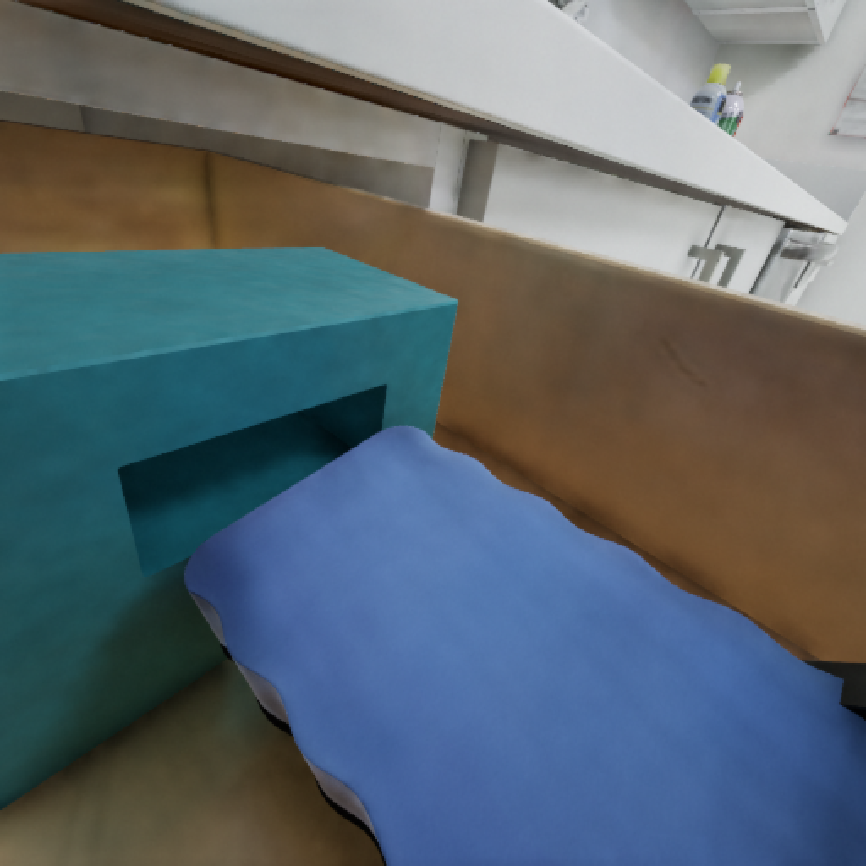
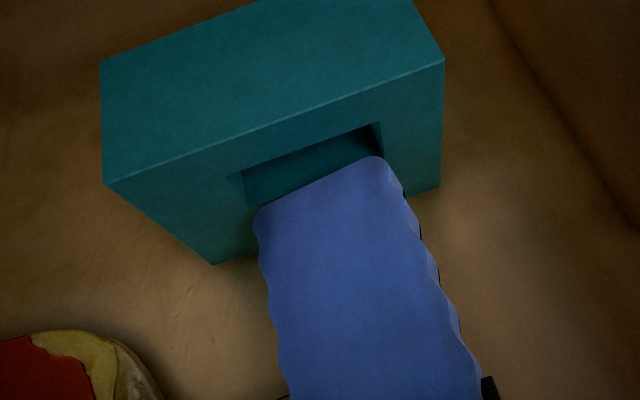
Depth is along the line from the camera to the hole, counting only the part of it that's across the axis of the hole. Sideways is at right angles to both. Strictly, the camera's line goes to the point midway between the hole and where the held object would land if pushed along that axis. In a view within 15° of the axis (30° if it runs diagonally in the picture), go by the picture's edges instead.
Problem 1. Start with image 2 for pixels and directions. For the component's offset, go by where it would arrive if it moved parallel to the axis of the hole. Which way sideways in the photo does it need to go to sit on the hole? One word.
left
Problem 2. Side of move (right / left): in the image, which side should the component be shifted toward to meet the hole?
Left
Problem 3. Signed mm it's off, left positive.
-2.3 mm
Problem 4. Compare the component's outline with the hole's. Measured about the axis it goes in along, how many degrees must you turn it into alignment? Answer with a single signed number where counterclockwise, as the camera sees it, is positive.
-11.5 degrees
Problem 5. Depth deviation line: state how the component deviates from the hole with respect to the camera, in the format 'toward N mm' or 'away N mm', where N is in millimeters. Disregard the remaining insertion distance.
away 8.3 mm
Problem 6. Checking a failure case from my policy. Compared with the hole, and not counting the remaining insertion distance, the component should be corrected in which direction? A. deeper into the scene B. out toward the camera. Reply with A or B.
B
